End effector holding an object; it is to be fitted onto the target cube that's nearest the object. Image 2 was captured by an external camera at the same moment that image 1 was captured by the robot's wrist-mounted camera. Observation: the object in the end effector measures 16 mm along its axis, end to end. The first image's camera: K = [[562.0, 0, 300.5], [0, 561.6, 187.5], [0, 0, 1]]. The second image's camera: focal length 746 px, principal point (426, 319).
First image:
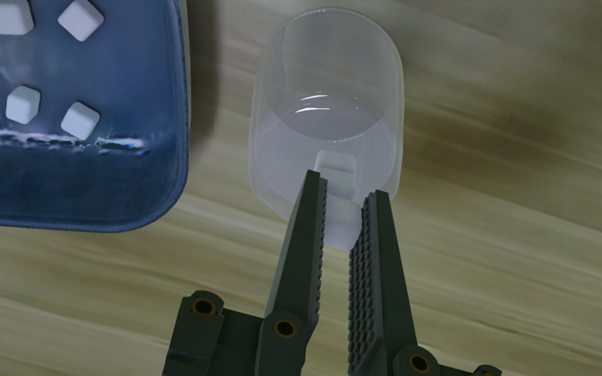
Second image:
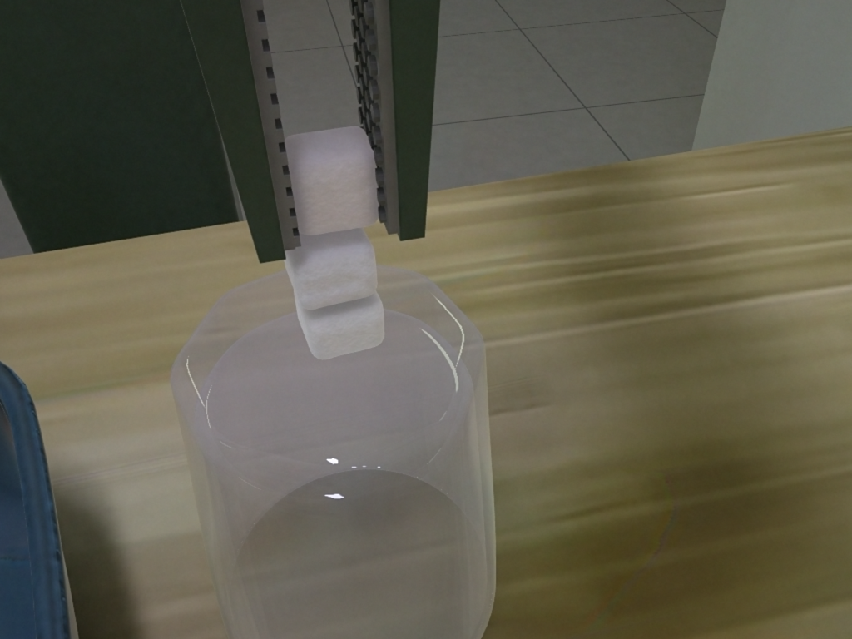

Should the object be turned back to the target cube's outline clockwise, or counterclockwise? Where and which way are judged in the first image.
counterclockwise
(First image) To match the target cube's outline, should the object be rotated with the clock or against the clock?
against
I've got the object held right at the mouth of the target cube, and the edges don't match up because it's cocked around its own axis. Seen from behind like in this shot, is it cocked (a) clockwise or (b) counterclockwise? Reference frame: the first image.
a
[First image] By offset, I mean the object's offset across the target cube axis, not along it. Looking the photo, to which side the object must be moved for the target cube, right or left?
Left
